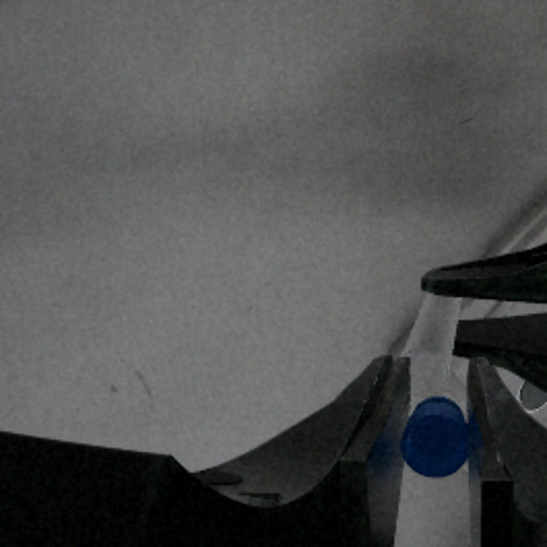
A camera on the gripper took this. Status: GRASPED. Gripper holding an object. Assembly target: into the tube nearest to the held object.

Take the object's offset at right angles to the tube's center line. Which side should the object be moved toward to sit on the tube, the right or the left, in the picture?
left
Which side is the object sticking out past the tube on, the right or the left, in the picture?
right
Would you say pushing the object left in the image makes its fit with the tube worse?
No
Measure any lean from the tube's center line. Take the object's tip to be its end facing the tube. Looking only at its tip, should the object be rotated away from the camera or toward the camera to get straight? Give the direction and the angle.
Toward the camera, 8°
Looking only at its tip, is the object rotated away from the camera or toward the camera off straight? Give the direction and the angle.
Away from the camera, 8°
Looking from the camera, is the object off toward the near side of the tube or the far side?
Far side
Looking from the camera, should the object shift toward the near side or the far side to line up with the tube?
Near side
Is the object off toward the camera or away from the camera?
away from the camera
